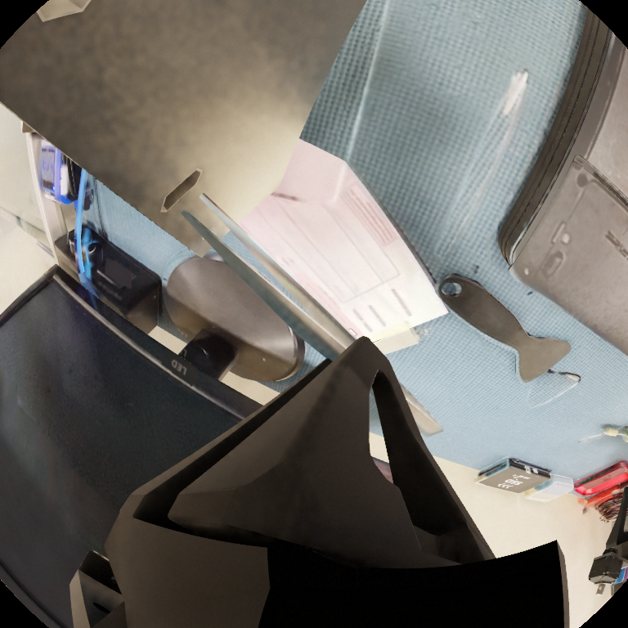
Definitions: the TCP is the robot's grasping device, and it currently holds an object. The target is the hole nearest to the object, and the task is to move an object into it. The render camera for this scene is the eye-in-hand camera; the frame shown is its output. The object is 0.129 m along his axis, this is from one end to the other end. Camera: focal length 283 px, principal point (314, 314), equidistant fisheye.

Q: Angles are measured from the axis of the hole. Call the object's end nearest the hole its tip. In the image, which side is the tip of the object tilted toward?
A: Left
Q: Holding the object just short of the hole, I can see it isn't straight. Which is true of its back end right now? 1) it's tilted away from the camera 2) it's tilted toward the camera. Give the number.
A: 1
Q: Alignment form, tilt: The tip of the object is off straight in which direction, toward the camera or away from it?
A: The tip is off straight by 3° toward the camera.
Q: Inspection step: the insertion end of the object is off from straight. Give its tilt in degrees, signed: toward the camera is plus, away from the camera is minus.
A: 3°
